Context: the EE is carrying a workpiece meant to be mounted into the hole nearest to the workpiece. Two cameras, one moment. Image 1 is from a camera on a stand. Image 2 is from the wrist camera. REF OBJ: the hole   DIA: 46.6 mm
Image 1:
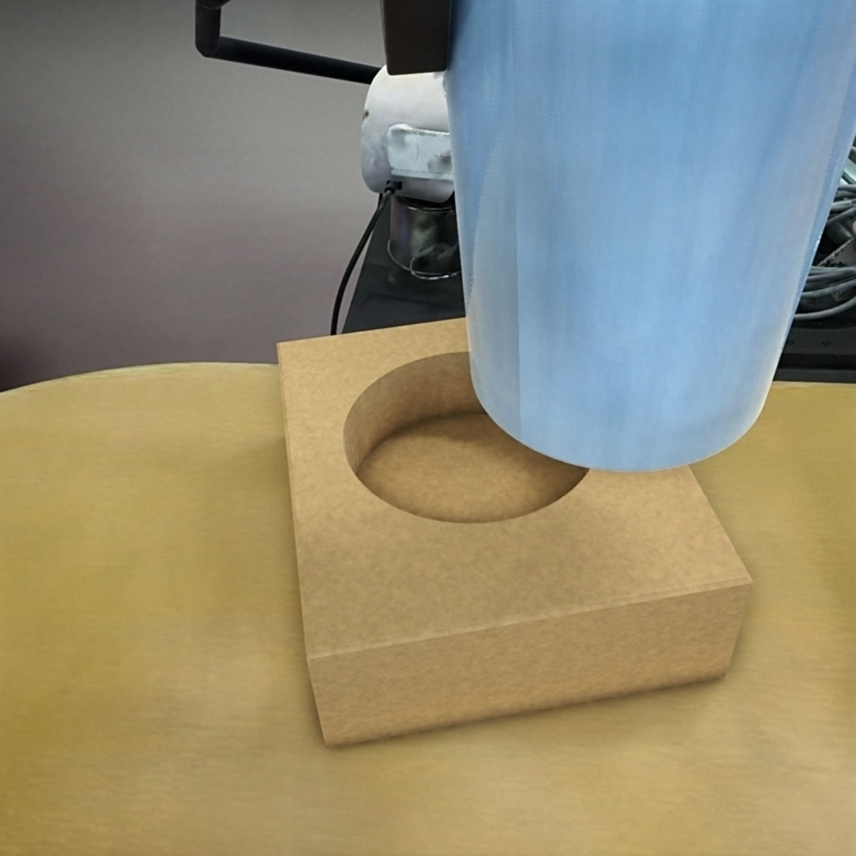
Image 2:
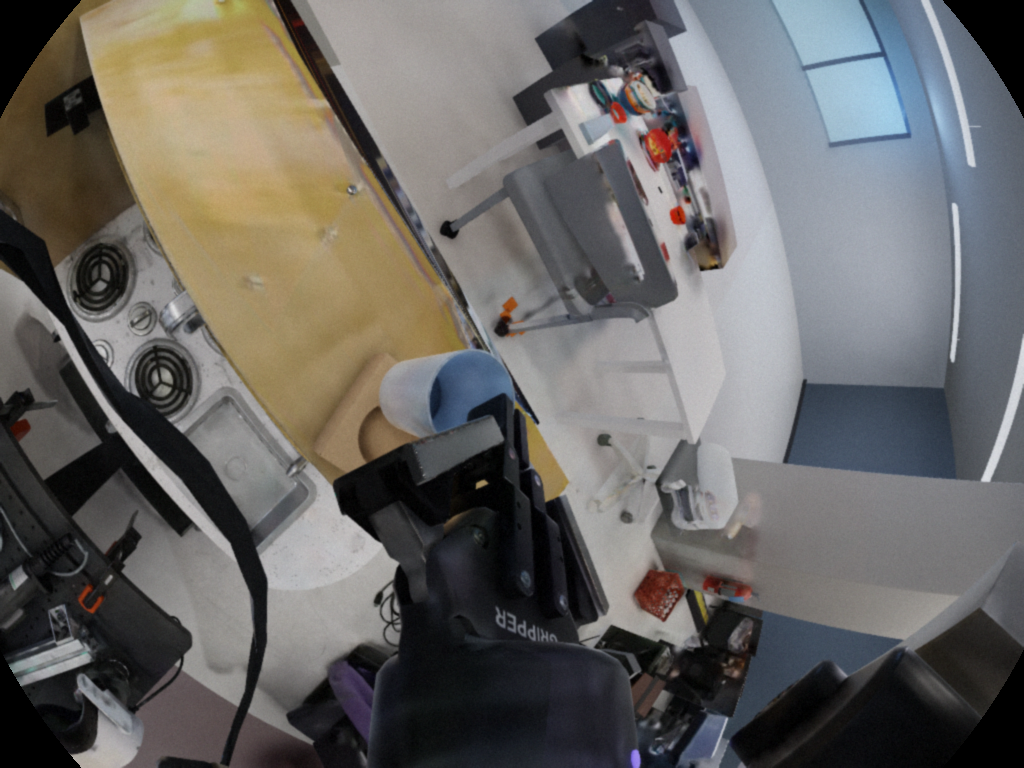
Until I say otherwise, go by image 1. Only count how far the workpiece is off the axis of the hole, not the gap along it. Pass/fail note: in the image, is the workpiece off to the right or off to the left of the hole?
Off to the right

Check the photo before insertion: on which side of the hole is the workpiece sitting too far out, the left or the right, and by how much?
The right, 22.8 mm

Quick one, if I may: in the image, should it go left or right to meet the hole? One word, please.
left

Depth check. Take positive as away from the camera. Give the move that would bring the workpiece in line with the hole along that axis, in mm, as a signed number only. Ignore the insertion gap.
+18.5

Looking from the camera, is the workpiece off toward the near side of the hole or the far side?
Near side

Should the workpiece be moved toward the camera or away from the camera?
away from the camera
